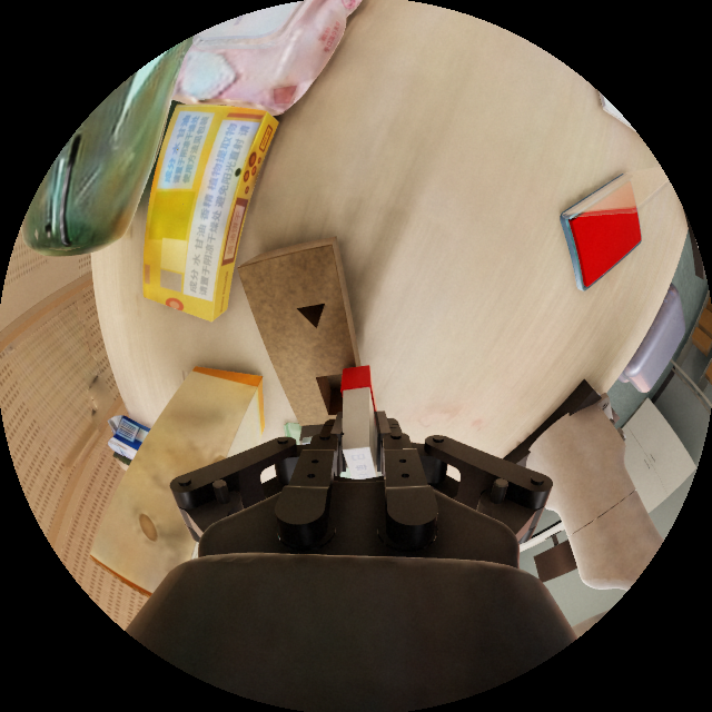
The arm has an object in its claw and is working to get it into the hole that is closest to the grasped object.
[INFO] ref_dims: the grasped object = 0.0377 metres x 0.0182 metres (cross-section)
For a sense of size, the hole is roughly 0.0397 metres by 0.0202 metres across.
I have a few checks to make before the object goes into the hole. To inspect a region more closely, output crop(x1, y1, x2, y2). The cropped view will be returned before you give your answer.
crop(260, 330, 460, 530)
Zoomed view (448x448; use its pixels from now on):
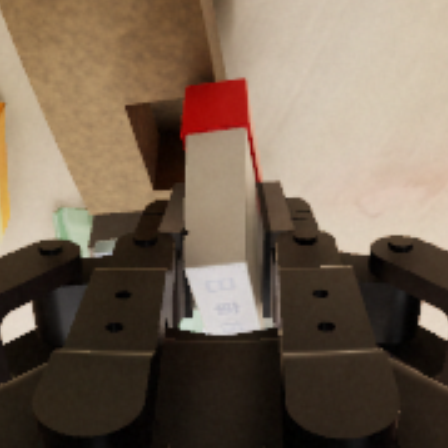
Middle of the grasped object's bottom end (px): [225, 132]
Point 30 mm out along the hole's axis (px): [163, 219]
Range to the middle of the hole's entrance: 18.2 cm
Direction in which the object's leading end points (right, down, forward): [0.01, -0.50, 0.86]

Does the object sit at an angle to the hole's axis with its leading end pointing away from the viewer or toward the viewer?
Away
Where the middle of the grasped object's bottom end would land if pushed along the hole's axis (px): [225, 124]

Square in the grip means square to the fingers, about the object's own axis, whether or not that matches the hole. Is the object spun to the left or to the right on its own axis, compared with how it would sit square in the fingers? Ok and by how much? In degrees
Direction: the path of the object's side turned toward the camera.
Left, 8°
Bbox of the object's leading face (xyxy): [184, 77, 262, 179]
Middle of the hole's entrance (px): [169, 148]

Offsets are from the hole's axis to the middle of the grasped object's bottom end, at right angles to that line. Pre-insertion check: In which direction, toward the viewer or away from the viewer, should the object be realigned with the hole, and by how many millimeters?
Away from the viewer, 11.1 mm

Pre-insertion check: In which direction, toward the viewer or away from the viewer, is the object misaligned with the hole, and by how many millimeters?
Toward the viewer, 11.1 mm
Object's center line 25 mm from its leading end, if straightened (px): [227, 192]

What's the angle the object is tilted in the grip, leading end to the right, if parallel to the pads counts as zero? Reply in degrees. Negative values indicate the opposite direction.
-1
